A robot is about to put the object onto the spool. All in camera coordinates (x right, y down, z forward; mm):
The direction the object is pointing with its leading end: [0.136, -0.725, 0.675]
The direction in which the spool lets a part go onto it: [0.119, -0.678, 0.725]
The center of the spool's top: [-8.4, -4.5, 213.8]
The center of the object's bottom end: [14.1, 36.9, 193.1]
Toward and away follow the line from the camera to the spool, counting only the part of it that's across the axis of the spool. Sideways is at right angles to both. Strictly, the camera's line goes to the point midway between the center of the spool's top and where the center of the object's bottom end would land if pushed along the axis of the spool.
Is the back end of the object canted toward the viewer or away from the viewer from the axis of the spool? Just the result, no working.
Away
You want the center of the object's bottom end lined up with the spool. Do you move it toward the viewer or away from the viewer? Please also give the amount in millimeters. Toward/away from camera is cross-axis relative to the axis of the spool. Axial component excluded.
13.6 mm toward
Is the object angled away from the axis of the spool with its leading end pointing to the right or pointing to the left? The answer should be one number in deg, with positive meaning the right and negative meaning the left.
1
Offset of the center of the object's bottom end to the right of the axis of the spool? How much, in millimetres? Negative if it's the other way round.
28.8
